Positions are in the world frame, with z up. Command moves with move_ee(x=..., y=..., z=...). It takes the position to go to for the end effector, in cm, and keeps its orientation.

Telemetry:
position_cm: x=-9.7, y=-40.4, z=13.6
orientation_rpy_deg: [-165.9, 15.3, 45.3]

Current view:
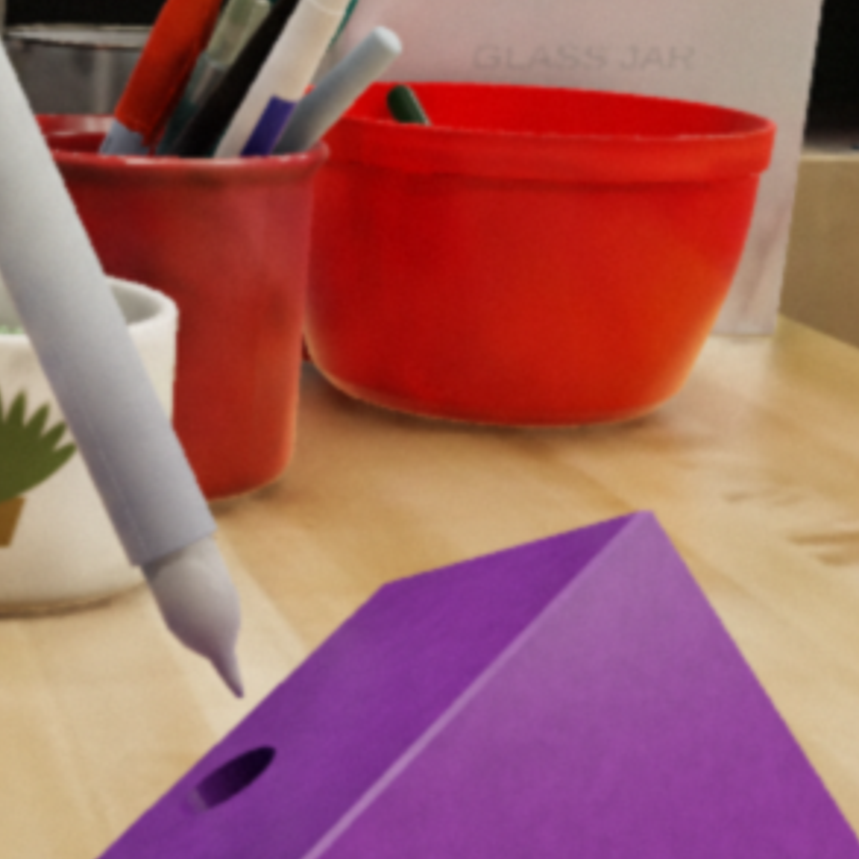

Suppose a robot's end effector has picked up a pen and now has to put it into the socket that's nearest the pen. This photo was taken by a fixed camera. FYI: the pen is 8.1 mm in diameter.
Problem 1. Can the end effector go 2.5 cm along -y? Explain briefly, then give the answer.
Now at x=-9.7, y=-40.4, z=13.6
Move by x=0.0, y=-2.5, z=0.0
x: -9.7 + 0.0 = -9.7
y: -40.4 - 2.5 = -42.9
z: 13.6 + 0.0 = 13.6
Final answer: move_ee(x=-9.7, y=-42.9, z=13.6)
